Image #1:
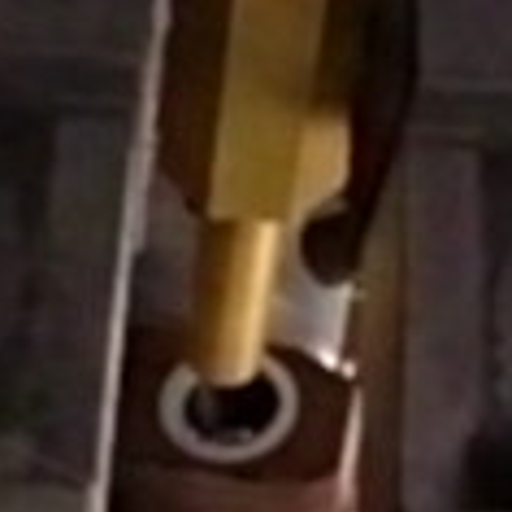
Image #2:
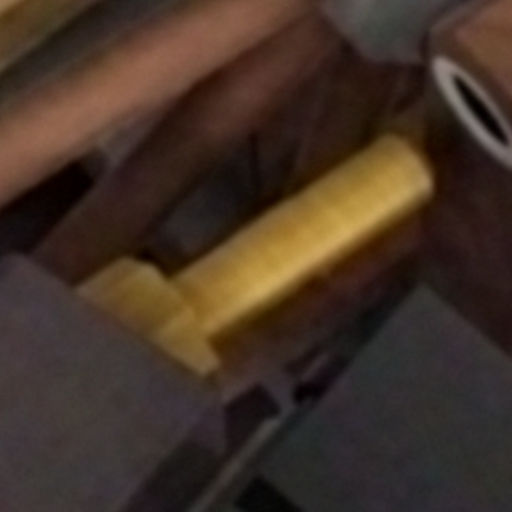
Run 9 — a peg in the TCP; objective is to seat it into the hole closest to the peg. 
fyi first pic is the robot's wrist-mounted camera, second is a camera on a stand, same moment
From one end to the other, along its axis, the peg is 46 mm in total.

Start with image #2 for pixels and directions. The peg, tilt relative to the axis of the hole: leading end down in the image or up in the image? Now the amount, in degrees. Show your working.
Leading end at (418, 160)
20 mm back along its center line: (174, 324)
If it were straight, that would be at (177, 345)
The difference has a component of 18.3 px up in the image
At about 15.69 px/mm, that's 18.3 / 15.69 = 1.2 mm
Its back end leans asin(1.2 / 20) = 3° that way, so its leading end points down in the image
Final answer: 3° down
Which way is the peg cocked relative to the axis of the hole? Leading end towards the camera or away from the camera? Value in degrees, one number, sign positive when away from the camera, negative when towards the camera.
9
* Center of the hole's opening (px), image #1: (228, 404)
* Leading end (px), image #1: (221, 360)
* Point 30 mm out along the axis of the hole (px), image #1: (179, 82)
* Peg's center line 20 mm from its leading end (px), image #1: (251, 152)
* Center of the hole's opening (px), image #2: (479, 112)
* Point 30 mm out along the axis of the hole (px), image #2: (118, 391)
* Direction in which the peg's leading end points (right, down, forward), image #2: [0.81, -0.51, 0.30]
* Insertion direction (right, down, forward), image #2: [0.79, -0.59, 0.15]
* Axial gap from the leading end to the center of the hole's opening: 5.1 mm
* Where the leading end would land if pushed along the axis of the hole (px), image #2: (479, 113)
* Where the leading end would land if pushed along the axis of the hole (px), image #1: (228, 404)
